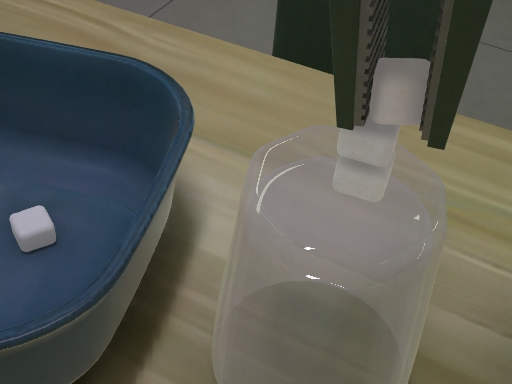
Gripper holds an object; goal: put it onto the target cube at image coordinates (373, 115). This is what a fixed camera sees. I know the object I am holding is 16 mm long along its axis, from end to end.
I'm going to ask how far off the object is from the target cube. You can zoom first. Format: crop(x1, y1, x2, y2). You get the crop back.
crop(300, 20, 470, 190)
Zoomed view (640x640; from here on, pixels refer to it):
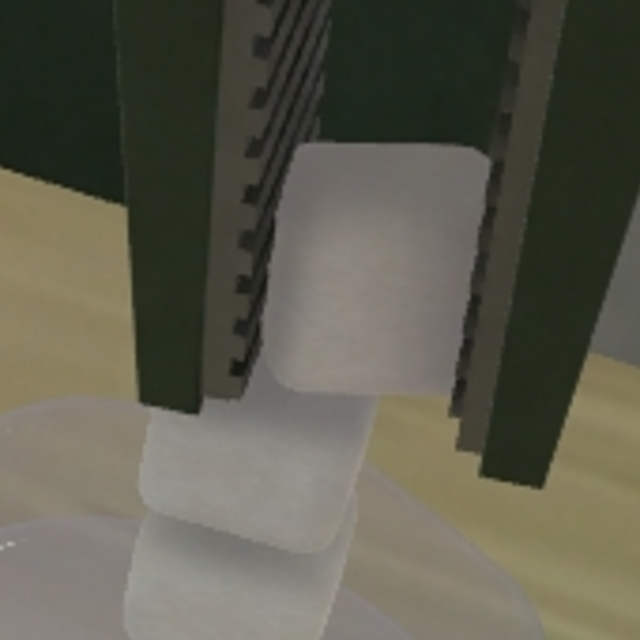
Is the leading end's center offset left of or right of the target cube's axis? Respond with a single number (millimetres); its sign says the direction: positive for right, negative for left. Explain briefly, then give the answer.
Leading end at [364, 363], target cube at [277, 359]
Gap along the axis ≈ 1.9 mm
Pushed straight on, it lands at [358, 383]
Its miss has a component of 84.8 px right
Scale that way ≈ 13.14 px/mm
Offset = 84.8 / 13.14 = 6.5 mm
Final answer: 6.5
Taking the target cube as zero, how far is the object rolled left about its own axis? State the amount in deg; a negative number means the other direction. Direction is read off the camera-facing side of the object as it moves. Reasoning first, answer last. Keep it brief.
Across its leading end, its midline runs from [261, 360] to [466, 367]
Matched to the target cube, that would run from [263, 343] to [466, 384]
So it's rolled about 19° right
Final answer: -19
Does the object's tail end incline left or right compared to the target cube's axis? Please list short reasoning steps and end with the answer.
Leading end at [364, 363]
10 mm back along its center line: [383, 247]
If it were straight, that would be at [392, 255]
The difference has a component of 10.6 px left
At about 13.77 px/mm, that's 10.6 / 13.77 = 0.8 mm
Its tail end leans asin(0.8 / 10) = 5° that way, so its leading end points right
Final answer: Left
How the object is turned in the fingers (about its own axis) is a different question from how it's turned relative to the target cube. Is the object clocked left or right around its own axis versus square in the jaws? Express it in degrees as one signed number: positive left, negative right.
-19
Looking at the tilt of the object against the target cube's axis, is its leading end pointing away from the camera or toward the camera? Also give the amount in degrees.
Toward, 5°
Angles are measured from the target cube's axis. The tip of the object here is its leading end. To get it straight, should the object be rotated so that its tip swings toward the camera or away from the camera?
Away from the camera
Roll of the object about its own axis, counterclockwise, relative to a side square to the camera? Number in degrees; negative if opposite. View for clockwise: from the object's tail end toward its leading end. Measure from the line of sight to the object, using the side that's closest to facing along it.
13
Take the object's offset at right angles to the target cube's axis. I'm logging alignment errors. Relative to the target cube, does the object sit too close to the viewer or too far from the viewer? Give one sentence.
It sits too close to the viewer.
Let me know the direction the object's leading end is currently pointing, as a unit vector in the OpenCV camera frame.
[-0.02, 0.79, 0.61]
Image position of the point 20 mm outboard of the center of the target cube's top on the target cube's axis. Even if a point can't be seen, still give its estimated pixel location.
[330, 136]
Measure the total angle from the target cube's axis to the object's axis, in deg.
6°
